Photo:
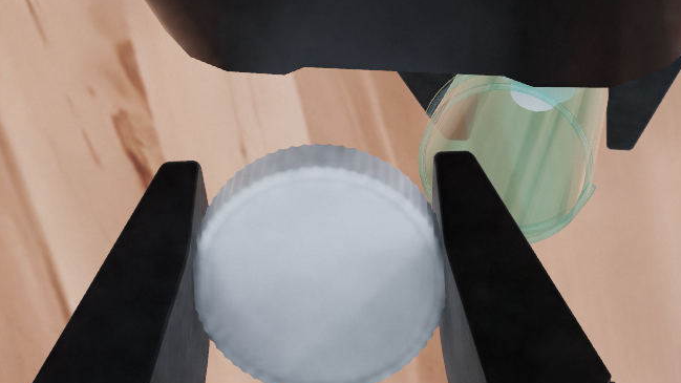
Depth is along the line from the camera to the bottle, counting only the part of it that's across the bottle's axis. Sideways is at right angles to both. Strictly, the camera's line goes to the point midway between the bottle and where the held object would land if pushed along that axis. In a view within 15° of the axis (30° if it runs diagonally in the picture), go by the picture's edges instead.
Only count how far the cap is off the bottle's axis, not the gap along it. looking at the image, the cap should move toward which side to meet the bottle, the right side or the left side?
the right side
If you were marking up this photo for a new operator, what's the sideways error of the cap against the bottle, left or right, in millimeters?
Left, 14.5 mm
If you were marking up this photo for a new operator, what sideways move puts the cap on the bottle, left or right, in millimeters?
Right, 14.5 mm
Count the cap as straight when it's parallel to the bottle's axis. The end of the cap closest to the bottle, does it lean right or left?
It leans left.
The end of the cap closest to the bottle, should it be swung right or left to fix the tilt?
It should be swung right.
